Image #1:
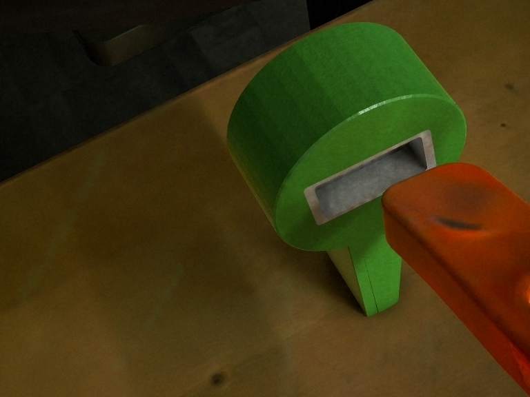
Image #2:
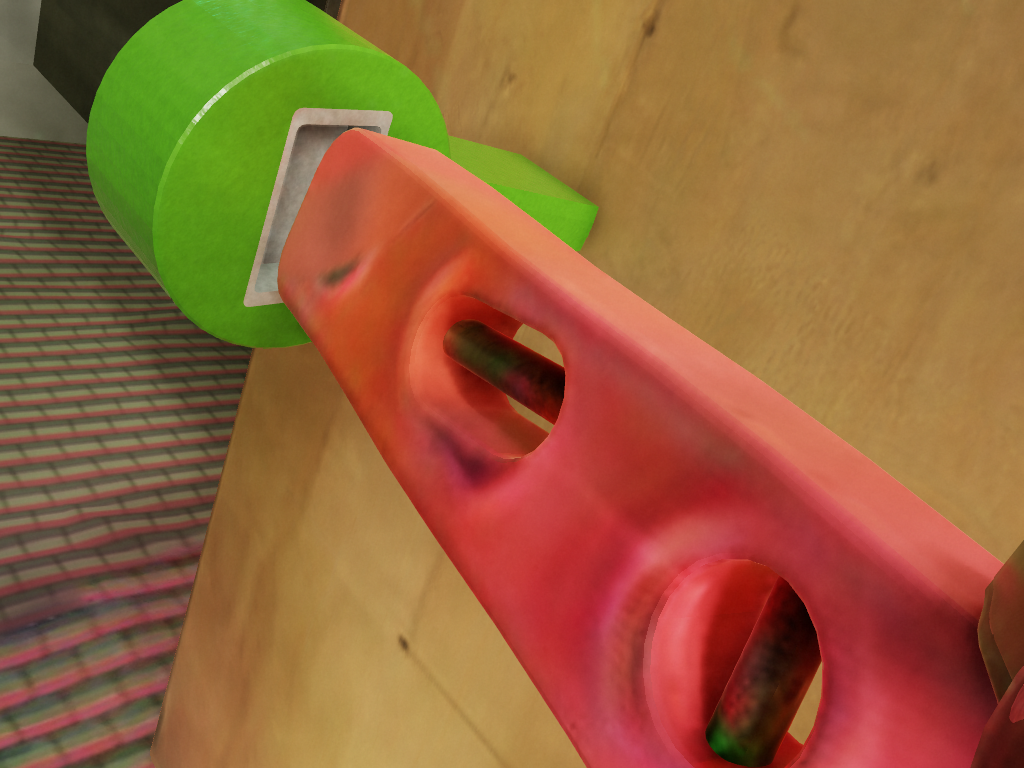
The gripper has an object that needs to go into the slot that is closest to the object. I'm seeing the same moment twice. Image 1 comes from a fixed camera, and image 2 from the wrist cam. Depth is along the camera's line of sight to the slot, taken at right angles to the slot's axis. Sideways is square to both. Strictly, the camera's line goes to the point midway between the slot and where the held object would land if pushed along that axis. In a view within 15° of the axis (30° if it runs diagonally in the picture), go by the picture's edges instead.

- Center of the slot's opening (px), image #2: (317, 210)
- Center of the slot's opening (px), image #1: (372, 178)
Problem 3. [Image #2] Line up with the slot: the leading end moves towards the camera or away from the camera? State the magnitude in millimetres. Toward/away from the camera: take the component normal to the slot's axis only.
9.6 mm away
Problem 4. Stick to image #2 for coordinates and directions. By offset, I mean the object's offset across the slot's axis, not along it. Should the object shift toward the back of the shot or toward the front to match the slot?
Toward the back
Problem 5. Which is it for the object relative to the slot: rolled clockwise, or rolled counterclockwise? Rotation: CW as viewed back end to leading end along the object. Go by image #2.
Clockwise
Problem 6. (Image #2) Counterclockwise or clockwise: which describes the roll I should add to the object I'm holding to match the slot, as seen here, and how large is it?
Counterclockwise, 10°.
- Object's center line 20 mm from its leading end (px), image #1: (456, 226)
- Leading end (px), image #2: (342, 207)
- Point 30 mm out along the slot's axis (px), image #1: (419, 245)
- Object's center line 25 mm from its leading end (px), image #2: (388, 256)
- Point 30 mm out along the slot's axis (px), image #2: (391, 277)
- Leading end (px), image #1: (419, 192)
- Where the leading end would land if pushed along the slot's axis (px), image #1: (393, 156)
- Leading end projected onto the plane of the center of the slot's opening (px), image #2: (302, 173)
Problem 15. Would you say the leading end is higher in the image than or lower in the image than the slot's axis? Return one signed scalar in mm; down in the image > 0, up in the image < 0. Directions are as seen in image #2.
-3.9
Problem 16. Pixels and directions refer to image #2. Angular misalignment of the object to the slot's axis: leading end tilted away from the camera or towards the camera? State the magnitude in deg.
13 degrees away
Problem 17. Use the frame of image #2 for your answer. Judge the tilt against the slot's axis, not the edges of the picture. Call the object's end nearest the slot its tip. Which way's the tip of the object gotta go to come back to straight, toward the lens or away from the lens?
Toward
